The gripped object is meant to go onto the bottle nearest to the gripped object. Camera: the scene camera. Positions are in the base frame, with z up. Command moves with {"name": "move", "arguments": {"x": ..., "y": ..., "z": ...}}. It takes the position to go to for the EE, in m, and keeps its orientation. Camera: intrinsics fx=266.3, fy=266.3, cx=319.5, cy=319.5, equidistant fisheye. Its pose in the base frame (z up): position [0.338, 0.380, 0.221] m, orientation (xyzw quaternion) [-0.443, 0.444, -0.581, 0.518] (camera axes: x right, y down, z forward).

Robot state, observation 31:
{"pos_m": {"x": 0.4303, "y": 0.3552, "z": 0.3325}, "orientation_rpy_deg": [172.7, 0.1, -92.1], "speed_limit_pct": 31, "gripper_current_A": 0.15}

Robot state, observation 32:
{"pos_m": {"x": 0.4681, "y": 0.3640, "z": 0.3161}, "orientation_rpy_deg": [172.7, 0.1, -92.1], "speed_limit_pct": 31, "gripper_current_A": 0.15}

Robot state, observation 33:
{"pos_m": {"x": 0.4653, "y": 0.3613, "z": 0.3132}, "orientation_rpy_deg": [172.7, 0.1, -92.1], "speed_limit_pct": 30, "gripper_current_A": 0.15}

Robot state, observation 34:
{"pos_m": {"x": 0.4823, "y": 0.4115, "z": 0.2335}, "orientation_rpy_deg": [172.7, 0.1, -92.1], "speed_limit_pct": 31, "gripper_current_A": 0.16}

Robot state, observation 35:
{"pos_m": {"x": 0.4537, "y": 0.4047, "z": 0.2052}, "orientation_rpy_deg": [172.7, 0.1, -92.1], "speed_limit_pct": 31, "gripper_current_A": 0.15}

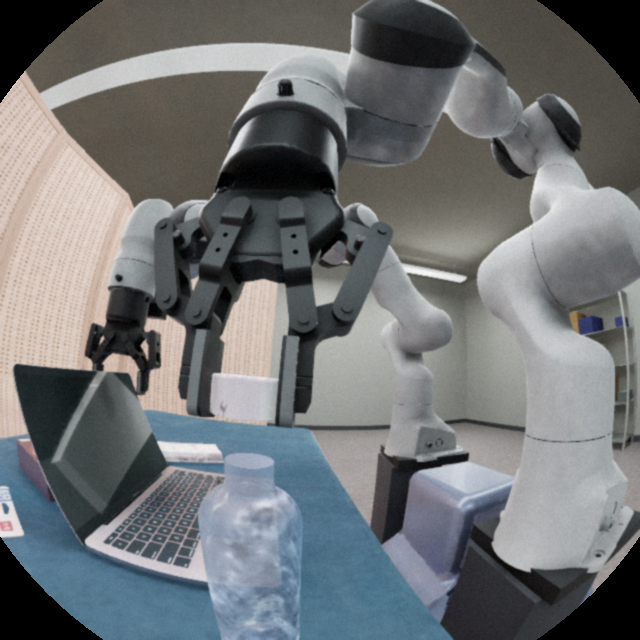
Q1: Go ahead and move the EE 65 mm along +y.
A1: {"name": "move", "arguments": {"x": 0.4537, "y": 0.4697, "z": 0.2052}}
